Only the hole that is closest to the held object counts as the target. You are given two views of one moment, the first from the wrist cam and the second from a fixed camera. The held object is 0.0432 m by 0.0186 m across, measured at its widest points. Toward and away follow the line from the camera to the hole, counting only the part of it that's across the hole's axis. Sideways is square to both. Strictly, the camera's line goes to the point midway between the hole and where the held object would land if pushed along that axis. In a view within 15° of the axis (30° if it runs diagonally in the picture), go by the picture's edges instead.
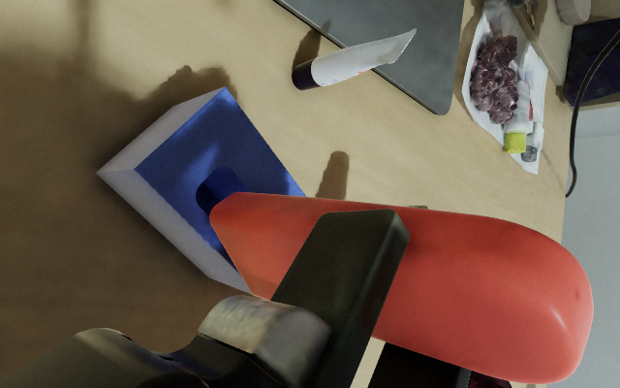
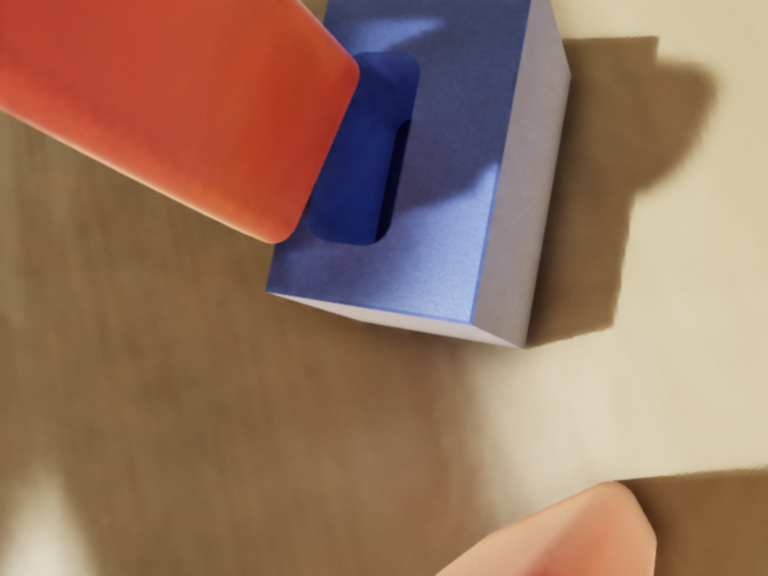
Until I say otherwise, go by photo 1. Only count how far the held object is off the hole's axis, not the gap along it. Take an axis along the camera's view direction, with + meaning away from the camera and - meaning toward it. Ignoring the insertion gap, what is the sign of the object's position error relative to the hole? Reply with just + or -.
-
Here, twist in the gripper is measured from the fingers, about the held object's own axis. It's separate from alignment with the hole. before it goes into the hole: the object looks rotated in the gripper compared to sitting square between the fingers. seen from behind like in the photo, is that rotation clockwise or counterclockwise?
clockwise
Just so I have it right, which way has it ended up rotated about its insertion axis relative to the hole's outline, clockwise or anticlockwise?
Clockwise
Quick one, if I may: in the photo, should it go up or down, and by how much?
Up, 11 mm
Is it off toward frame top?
No
